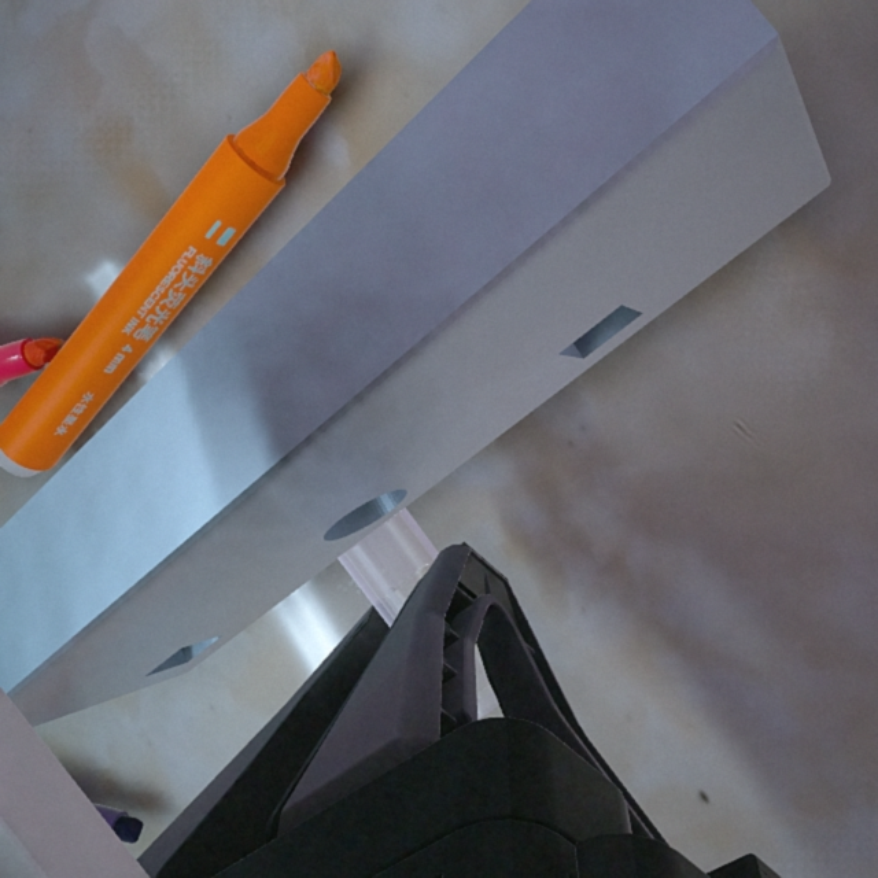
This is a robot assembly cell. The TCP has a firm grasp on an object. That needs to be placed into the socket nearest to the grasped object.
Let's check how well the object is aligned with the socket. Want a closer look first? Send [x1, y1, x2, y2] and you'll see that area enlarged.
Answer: [200, 450, 610, 860]
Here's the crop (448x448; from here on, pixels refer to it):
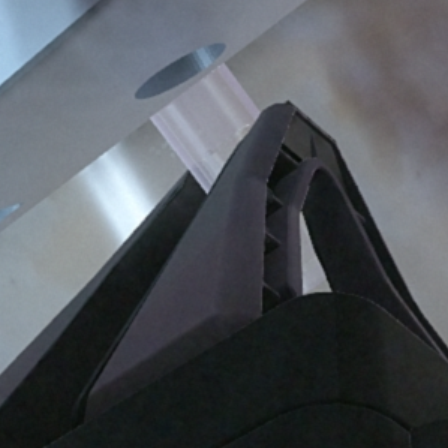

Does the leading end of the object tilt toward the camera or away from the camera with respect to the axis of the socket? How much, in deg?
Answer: toward, 12°

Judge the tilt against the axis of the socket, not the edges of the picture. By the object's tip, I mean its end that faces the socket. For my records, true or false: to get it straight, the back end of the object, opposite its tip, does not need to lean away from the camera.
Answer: True

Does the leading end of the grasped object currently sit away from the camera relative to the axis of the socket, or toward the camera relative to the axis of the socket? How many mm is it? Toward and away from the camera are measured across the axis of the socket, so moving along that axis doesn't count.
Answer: away, 3.9 mm

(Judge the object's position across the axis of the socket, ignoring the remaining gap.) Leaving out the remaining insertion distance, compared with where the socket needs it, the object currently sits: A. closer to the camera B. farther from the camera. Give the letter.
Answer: B

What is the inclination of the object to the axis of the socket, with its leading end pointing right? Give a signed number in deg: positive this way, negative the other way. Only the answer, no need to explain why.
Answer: -6

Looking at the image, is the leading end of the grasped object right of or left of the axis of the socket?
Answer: left
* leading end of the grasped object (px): (187, 90)
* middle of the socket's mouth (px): (180, 71)
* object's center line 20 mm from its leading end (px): (259, 188)
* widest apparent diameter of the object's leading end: 92 px
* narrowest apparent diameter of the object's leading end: 1 px
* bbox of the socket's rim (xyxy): [134, 43, 225, 99]
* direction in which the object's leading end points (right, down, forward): [-0.60, -0.80, 0.03]
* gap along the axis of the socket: 2.4 mm
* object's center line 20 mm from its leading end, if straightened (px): (248, 196)
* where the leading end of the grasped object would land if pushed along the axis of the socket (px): (179, 77)
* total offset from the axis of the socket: 3.9 mm
